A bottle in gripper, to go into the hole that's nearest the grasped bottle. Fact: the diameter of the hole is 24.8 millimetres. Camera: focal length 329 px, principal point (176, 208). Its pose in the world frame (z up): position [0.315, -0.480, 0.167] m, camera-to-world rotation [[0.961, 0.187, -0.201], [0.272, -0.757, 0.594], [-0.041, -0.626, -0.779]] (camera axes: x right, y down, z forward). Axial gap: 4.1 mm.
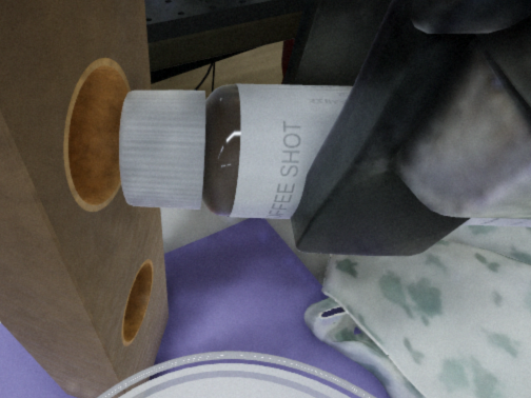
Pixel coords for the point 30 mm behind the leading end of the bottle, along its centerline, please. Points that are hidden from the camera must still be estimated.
(291, 154)
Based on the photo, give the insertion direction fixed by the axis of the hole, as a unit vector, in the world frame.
[-1.00, 0.00, 0.00]
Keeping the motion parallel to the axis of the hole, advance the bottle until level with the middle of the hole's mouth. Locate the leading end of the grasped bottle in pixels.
(109, 146)
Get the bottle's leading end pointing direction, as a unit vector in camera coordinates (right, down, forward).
[-1.00, -0.03, 0.03]
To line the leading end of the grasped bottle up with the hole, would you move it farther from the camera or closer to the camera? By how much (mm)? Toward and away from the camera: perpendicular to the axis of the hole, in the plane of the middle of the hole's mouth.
closer, 1.9 mm
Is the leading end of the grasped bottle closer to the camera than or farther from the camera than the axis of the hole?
farther
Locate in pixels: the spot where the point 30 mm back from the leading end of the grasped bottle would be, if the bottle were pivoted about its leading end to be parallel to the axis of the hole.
(295, 176)
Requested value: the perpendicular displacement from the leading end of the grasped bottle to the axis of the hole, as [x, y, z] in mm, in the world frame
[0.0, -0.5, 2.2]
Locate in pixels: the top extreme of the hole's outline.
(114, 68)
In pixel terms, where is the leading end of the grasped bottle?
(129, 149)
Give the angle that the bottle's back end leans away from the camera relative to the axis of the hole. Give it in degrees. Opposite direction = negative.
11.3
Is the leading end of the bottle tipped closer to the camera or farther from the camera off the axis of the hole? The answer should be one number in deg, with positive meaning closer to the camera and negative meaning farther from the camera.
11.3
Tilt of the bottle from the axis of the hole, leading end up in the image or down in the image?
down
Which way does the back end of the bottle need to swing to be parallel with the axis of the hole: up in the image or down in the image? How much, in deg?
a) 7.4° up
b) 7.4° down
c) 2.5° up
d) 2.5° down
b
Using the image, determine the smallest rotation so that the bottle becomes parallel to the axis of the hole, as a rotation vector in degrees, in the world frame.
[0, -2, -13]
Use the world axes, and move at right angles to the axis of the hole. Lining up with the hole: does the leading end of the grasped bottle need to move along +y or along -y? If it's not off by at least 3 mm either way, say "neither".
neither
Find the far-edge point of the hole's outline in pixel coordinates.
(130, 143)
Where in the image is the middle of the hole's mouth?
(105, 138)
